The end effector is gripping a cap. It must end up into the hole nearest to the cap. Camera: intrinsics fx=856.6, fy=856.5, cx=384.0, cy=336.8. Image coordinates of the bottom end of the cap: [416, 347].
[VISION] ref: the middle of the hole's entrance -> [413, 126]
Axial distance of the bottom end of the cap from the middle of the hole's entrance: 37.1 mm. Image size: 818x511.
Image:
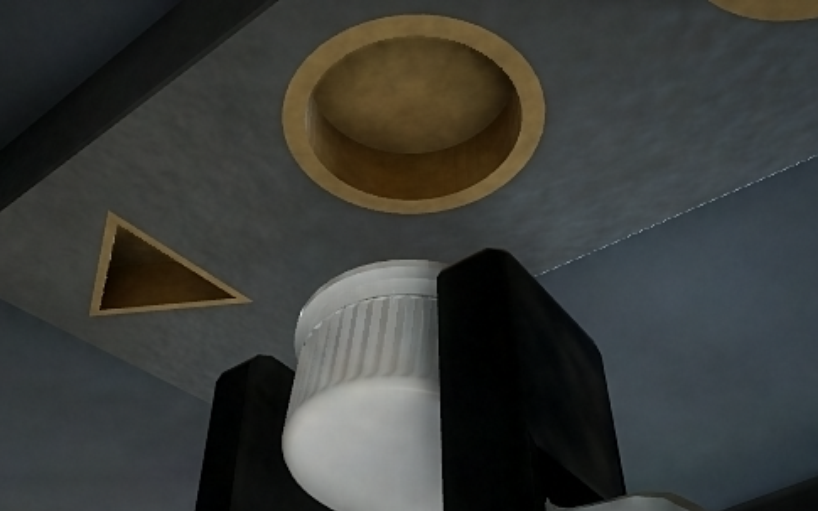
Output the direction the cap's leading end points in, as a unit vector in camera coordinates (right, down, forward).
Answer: [0.09, -0.73, 0.68]
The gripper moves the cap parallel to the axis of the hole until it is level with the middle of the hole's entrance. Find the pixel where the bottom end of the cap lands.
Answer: [411, 117]
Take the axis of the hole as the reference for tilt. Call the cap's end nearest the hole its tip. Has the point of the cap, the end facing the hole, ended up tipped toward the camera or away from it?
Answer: Away from it
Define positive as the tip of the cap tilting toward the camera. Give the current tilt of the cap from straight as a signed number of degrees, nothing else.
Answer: -10
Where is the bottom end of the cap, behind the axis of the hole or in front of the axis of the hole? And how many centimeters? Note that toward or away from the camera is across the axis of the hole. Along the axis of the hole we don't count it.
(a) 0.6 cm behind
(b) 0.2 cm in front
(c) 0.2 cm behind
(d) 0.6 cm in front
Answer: b
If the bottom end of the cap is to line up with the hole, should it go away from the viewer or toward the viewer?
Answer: away
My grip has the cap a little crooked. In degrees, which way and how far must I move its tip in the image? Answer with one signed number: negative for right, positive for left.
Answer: 5°
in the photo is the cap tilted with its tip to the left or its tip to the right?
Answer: right
